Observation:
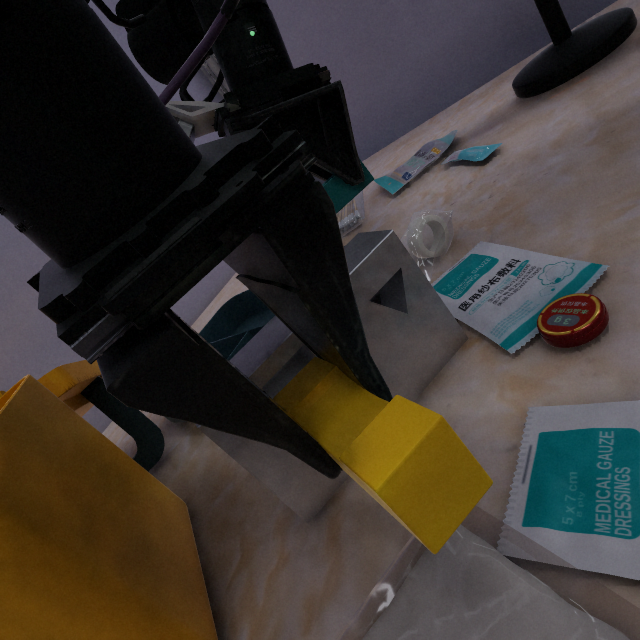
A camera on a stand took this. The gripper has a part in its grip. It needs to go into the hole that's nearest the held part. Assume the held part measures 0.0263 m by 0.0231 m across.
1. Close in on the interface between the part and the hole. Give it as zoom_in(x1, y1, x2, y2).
zoom_in(220, 270, 530, 580)
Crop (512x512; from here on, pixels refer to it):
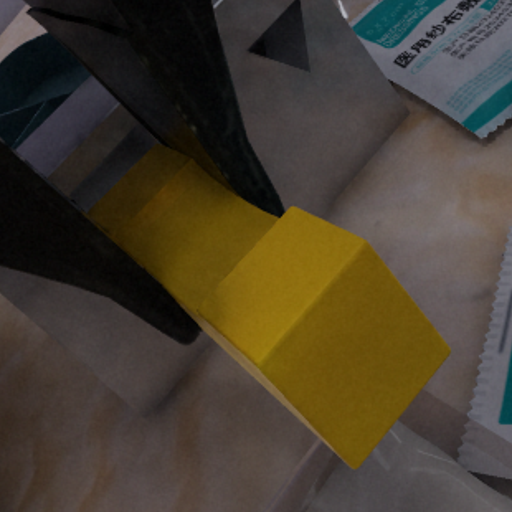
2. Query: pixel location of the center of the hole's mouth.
(139, 194)
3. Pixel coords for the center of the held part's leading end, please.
(155, 213)
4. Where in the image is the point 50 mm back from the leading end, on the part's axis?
(265, 290)
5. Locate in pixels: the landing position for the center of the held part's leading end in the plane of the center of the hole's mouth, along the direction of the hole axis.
(119, 187)
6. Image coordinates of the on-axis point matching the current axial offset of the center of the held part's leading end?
(177, 221)
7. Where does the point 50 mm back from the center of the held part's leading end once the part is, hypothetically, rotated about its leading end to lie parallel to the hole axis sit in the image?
(269, 296)
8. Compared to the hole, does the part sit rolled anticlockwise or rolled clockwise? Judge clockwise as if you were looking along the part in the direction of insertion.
clockwise
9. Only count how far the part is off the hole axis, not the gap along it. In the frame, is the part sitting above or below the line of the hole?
Above
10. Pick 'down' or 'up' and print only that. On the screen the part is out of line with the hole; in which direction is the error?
up
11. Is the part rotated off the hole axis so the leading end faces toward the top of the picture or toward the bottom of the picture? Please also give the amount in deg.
down, 1°
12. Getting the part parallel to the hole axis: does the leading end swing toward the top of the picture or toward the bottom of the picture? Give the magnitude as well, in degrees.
up, 1°
